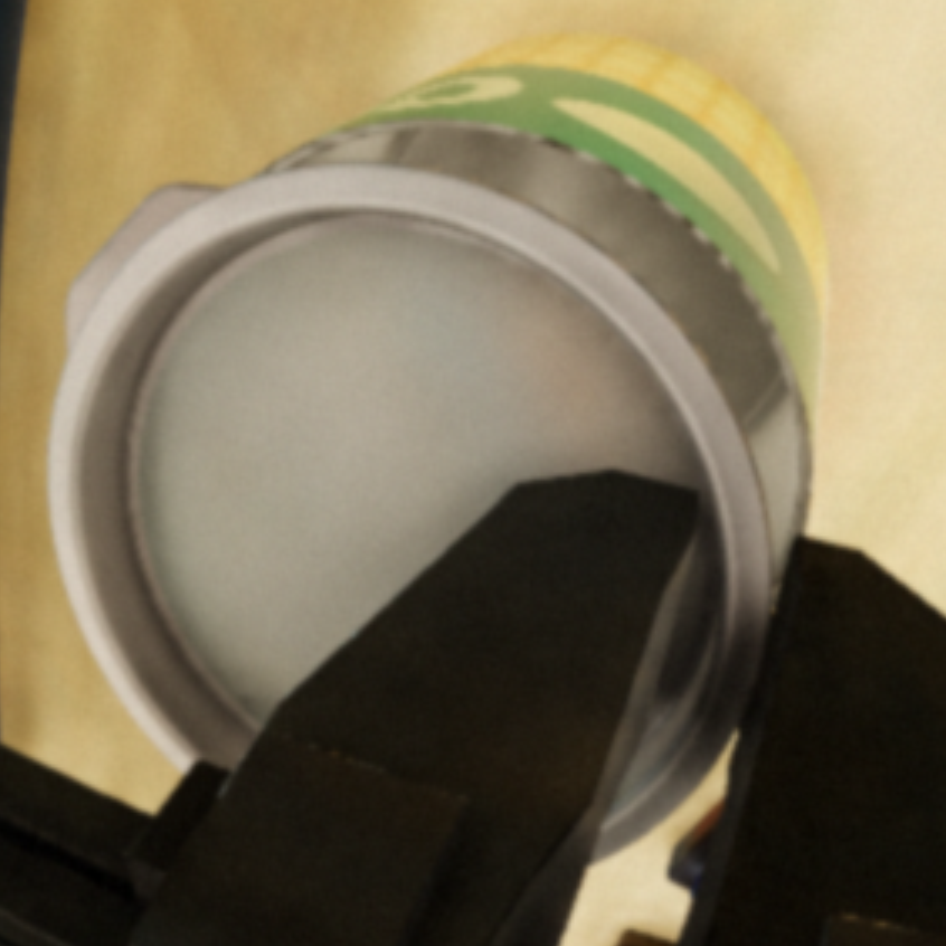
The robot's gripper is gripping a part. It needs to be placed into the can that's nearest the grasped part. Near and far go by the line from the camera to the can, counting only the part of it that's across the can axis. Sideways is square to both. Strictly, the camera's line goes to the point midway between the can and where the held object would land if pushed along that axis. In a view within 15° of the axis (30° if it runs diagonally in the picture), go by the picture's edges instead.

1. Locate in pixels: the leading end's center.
(404,535)
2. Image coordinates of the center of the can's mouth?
(465,453)
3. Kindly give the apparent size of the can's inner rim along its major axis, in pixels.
649
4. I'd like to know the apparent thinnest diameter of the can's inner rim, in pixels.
539
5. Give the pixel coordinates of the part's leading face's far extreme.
(267,731)
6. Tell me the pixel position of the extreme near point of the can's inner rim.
(641,189)
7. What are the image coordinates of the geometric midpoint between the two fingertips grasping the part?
(723,624)
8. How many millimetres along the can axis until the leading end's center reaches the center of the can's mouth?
11.9 mm
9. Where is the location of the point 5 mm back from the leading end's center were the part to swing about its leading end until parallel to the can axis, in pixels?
(383,566)
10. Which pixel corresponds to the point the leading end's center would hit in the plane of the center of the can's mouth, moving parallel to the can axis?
(449,468)
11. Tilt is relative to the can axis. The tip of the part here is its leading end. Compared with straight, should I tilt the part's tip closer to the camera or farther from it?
Closer to the camera.
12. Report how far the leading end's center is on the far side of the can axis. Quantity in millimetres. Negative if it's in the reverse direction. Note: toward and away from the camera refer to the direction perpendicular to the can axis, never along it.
+2.5
